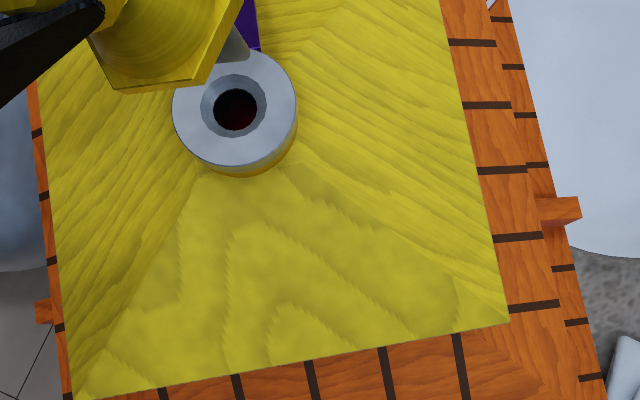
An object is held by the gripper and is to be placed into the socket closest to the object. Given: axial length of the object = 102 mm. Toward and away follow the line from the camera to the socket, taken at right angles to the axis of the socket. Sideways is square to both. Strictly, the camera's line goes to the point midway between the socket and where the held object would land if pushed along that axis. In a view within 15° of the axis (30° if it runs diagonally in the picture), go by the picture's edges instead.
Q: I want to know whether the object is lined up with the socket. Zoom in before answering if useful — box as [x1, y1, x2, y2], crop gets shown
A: [140, 20, 340, 220]
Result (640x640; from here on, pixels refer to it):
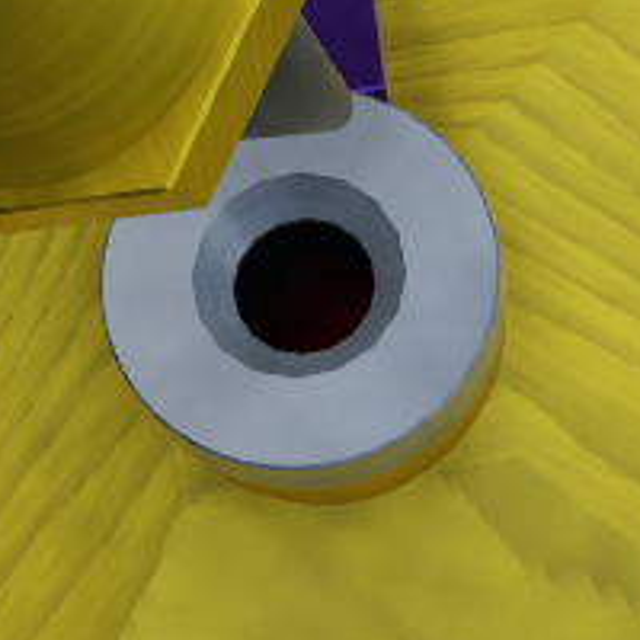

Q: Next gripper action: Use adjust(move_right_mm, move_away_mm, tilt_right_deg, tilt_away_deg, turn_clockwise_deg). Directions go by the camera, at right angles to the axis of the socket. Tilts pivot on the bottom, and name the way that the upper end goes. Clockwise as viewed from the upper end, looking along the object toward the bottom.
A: adjust(-6.8, -4.7, 20, -1, 0)
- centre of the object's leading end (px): (330, 107)
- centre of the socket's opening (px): (298, 274)
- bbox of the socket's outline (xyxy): [201, 180, 397, 369]
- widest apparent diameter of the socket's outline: 198 px
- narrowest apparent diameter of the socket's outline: 185 px
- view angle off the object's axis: 31°
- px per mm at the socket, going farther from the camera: 12.7
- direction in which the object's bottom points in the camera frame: [0.39, 0.10, 0.92]
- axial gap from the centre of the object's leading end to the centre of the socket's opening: 15.5 mm
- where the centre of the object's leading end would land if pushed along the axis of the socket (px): (360, 185)
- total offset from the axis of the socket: 8.2 mm
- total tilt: 20°
